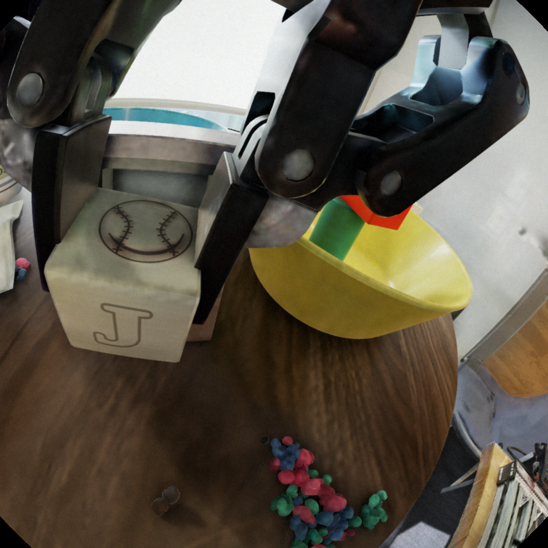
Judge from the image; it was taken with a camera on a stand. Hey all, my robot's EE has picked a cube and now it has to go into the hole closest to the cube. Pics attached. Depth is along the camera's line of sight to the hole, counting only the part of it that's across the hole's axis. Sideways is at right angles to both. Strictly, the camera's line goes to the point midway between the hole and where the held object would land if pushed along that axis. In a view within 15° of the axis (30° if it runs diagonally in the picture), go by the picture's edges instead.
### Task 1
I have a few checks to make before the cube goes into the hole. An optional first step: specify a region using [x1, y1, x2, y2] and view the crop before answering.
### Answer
[30, 130, 290, 390]
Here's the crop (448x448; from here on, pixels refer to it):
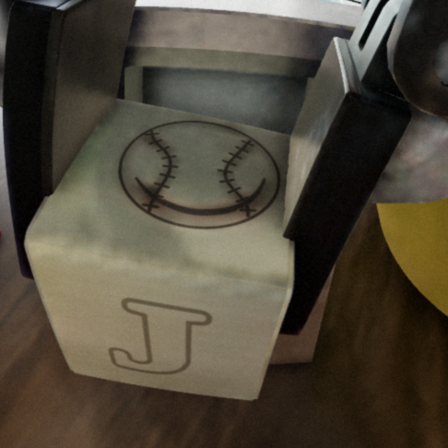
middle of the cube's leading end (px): [193, 188]
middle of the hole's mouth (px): [216, 157]
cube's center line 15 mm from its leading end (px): [175, 254]
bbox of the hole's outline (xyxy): [124, 65, 324, 230]
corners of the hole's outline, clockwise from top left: [124, 65], [324, 78], [294, 230], [135, 228]
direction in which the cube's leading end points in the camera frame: [-0.18, -0.72, 0.66]
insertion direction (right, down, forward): [-0.32, -0.69, 0.65]
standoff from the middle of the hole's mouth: 5.1 mm
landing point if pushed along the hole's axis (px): [195, 171]
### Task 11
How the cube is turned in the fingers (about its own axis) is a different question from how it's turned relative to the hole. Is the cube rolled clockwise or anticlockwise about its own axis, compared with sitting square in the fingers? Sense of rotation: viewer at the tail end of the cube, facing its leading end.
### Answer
anticlockwise
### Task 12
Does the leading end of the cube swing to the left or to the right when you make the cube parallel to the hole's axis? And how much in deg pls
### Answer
7° left
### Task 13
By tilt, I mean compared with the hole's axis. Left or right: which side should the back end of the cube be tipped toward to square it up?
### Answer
Right
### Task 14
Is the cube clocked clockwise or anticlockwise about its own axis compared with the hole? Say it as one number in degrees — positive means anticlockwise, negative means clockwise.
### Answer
-6
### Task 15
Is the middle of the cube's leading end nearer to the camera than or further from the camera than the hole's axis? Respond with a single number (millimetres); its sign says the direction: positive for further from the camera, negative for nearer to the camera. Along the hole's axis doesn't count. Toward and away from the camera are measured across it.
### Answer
3.2
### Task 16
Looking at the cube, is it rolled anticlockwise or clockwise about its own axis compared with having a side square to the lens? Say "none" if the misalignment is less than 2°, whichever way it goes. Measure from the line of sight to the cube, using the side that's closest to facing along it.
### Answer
anticlockwise
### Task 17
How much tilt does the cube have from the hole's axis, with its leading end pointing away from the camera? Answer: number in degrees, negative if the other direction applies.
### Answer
-4
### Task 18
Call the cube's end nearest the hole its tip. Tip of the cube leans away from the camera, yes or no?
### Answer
No
